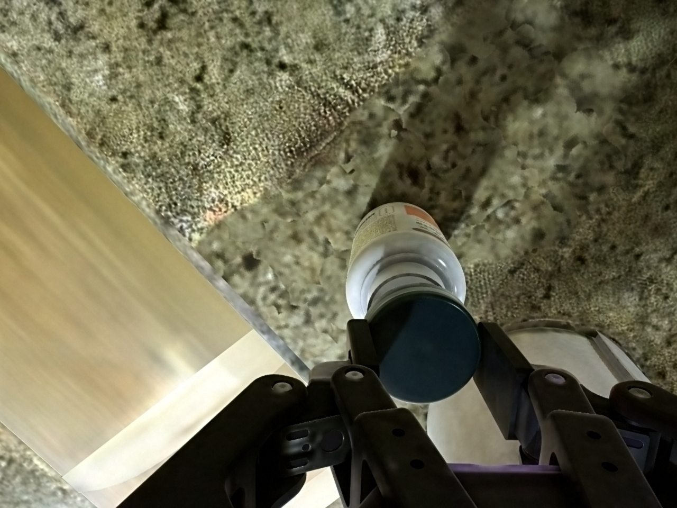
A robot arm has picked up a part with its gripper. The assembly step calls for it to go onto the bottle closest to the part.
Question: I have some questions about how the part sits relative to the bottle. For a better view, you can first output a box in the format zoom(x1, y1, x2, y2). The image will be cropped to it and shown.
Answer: zoom(320, 230, 500, 410)
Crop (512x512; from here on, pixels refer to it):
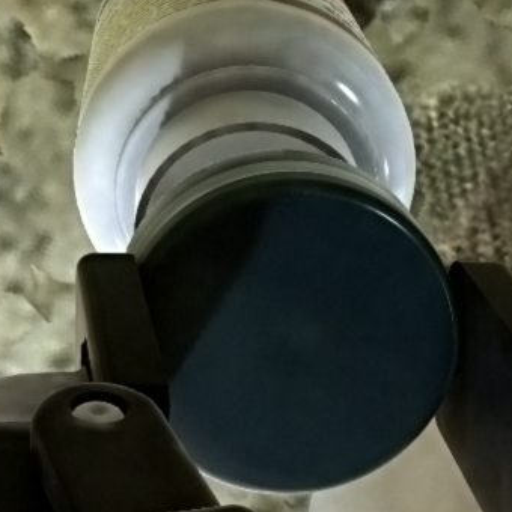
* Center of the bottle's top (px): (254, 236)
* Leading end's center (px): (274, 300)
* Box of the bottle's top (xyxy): [133, 121, 376, 345]
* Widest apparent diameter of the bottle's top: 243 px
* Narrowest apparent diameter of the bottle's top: 222 px
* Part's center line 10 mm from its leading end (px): (287, 333)
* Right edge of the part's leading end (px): (433, 270)
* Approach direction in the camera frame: [0.07, -0.27, 0.96]
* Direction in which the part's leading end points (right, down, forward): [0.01, -0.23, 0.97]
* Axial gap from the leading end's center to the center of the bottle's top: 8.9 mm
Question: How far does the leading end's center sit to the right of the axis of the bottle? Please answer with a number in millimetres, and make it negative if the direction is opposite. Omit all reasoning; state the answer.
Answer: 1.1
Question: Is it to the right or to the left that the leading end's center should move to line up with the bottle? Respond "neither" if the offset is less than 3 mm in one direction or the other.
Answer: neither
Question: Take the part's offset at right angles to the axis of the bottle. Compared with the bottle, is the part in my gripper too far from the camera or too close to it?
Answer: It's too far from the camera.
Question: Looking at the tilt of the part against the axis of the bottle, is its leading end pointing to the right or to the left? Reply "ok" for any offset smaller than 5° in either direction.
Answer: ok
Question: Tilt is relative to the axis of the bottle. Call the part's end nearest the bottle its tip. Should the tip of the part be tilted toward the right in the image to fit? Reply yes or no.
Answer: yes
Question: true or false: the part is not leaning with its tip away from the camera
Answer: false
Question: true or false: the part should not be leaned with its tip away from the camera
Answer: true
